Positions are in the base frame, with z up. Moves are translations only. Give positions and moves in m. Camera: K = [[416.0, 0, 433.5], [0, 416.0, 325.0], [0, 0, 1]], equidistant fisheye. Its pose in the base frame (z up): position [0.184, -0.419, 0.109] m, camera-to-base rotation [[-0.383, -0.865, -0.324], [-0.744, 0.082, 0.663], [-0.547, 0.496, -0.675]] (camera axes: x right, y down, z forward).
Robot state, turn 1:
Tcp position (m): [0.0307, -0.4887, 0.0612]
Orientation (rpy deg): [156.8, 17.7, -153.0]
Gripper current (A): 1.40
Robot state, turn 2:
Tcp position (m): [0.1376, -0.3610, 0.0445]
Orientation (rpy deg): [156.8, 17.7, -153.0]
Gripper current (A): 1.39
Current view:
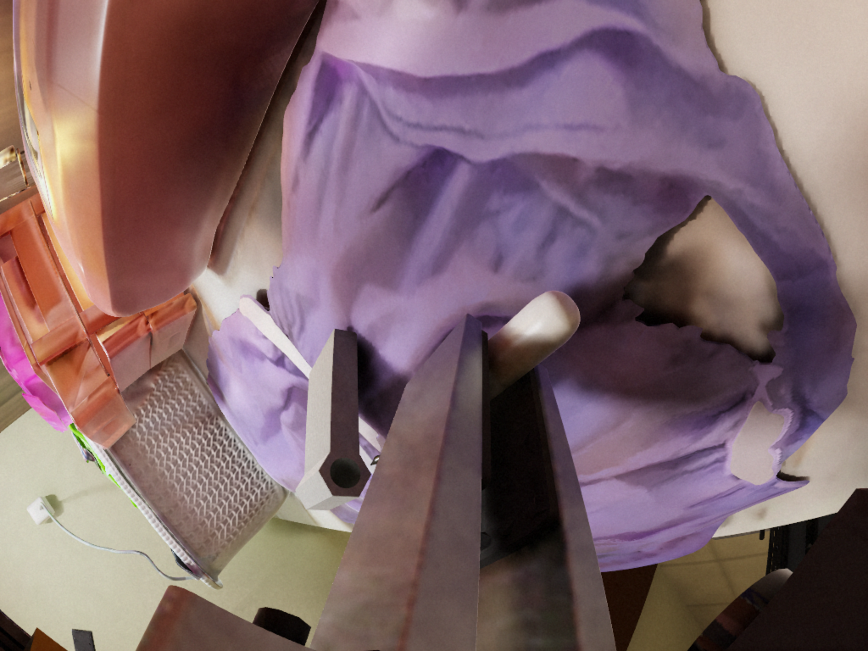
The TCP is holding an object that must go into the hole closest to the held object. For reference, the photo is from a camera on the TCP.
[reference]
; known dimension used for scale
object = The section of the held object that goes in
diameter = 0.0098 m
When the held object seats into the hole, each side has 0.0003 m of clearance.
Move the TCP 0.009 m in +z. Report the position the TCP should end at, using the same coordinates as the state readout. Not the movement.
[0.1376, -0.3610, 0.0535]
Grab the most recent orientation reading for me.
[156.8, 17.7, -153.0]
